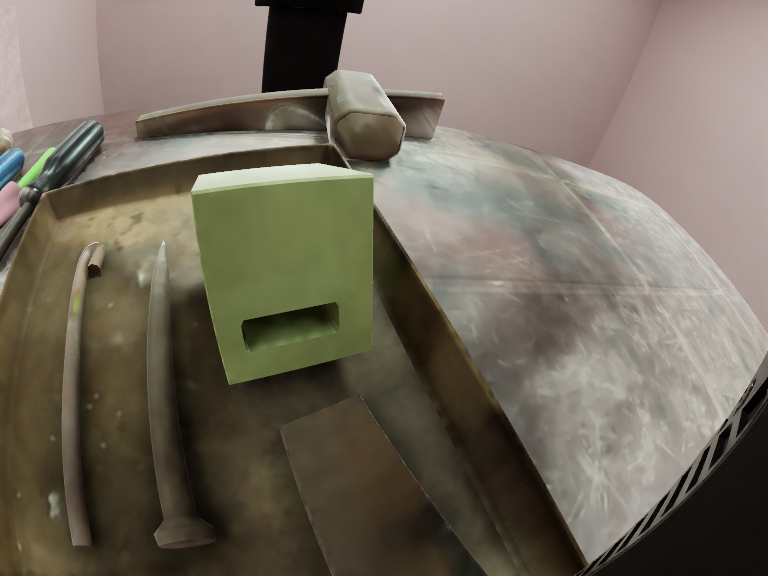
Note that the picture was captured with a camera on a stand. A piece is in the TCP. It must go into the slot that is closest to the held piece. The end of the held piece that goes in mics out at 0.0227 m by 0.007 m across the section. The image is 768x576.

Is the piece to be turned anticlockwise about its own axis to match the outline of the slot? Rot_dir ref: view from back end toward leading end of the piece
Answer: no
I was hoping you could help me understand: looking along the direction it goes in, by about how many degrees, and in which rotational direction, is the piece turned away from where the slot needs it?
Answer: 9° counterclockwise
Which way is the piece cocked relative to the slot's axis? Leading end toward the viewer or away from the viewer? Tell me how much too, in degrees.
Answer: 0°
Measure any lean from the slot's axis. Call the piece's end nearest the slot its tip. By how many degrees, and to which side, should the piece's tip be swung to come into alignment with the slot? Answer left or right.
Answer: 2 degrees, left
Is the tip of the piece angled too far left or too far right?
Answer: Too far right
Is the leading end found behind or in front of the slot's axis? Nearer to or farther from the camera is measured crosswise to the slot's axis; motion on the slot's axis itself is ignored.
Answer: behind
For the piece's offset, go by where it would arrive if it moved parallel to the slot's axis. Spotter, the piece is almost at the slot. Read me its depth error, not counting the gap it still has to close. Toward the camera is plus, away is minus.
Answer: -20.6 mm
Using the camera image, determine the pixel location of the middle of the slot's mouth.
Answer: [292, 327]
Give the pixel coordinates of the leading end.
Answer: [321, 416]
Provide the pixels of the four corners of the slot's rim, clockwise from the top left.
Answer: [240, 321], [338, 301], [339, 332], [246, 353]
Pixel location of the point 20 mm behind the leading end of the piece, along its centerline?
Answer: [349, 477]
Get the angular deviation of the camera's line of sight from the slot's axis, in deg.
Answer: 32°
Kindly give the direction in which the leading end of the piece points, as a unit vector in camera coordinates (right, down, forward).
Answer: [-0.43, -0.40, 0.81]
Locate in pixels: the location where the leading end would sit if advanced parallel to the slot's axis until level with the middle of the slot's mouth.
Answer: [307, 389]
